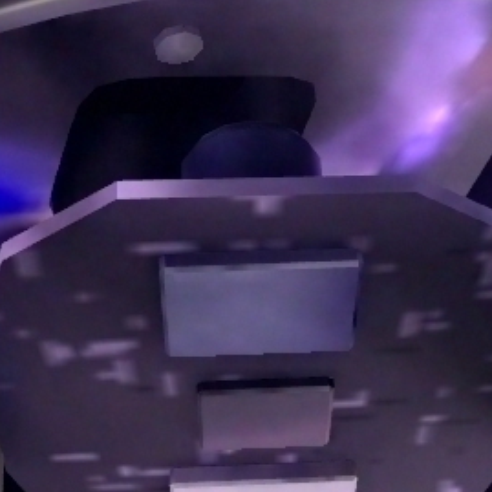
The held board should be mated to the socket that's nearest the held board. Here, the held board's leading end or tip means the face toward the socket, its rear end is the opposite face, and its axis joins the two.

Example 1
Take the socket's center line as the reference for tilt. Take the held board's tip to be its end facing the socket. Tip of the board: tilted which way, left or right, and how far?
10.9° to the right

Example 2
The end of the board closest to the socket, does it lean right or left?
It leans right.

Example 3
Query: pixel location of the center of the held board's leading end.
[250, 154]

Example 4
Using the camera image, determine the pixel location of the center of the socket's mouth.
[181, 153]

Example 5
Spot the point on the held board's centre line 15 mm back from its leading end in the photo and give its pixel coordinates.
[258, 309]

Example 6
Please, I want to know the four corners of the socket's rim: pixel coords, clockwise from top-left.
[84, 77], [330, 73], [262, 217], [39, 228]

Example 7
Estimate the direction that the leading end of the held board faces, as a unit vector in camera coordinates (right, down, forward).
[-0.05, -0.81, 0.58]

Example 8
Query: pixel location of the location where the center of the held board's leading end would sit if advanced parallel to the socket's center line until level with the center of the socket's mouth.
[245, 137]

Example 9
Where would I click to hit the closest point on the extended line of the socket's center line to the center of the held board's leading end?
[185, 170]
